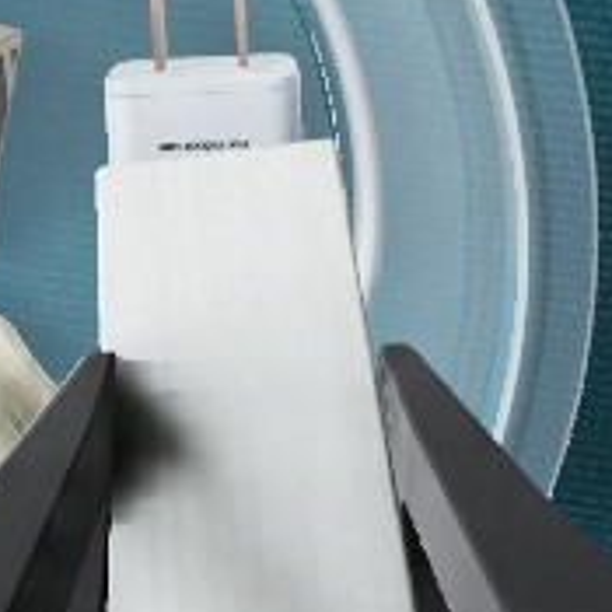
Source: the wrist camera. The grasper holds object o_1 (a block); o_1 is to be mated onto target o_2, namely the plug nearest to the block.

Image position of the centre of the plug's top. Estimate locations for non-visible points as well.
(207, 221)
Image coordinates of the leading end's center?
(239, 316)
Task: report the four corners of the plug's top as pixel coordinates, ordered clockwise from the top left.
(109, 81), (289, 72), (302, 356), (130, 362)
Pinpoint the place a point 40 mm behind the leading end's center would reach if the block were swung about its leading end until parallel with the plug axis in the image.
(240, 525)
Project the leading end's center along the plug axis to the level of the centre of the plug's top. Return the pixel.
(238, 235)
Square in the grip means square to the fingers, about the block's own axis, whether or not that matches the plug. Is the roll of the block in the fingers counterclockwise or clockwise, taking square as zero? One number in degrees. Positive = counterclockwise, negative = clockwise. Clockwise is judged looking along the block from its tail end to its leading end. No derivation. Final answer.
5
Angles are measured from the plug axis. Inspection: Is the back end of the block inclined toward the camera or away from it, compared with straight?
The back end is inclined 4° away from the camera.
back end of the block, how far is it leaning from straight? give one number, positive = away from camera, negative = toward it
+4°
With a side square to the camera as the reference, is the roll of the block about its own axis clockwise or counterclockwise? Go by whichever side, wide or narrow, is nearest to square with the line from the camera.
counterclockwise
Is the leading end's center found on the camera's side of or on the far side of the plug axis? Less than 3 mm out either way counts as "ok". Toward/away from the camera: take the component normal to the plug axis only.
ok
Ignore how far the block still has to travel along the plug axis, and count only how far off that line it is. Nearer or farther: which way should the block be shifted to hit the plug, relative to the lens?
Nearer
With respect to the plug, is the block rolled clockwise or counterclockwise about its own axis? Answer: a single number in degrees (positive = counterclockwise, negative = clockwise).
5
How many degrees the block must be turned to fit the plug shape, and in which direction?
5° clockwise
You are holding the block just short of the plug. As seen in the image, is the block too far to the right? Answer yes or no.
Yes
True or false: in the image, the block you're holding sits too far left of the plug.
False
